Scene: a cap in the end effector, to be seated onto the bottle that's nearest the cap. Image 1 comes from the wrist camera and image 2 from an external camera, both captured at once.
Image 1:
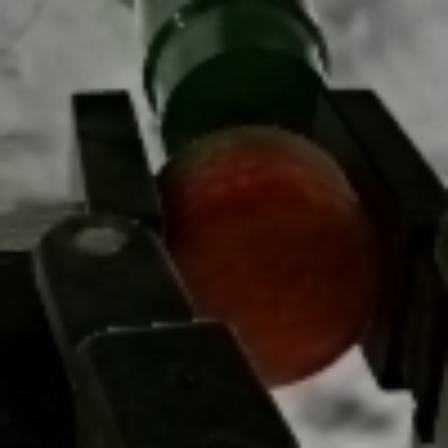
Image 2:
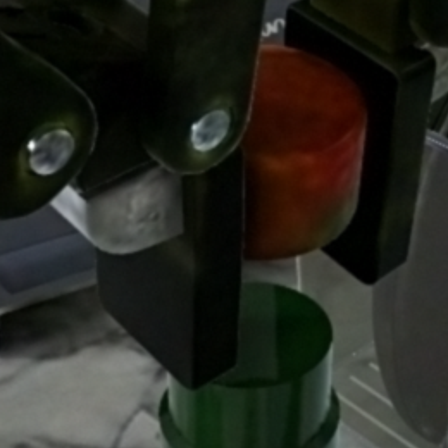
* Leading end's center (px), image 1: (244, 228)
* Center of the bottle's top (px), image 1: (249, 126)
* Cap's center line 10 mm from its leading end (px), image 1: (261, 269)
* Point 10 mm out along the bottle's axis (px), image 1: (259, 168)
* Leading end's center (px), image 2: (258, 193)
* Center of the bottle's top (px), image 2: (249, 331)
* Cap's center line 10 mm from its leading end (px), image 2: (261, 132)
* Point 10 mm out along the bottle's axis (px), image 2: (249, 272)
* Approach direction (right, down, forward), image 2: [-0.03, 0.88, 0.48]
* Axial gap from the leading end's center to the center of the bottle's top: 20.3 mm
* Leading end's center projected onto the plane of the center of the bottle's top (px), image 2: (259, 317)
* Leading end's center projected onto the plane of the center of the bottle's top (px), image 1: (225, 136)

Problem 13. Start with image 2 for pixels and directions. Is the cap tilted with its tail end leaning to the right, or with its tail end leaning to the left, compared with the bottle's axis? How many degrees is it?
Right, 1.9°

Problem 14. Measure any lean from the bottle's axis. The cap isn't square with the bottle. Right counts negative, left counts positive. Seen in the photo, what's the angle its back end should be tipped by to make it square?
1.9°

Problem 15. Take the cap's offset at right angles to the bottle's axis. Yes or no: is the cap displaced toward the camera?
No

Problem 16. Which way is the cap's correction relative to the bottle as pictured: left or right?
Left

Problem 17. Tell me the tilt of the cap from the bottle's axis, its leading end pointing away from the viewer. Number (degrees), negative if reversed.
8.4

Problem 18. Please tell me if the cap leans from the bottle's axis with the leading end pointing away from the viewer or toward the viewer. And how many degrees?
Away, 8.4°
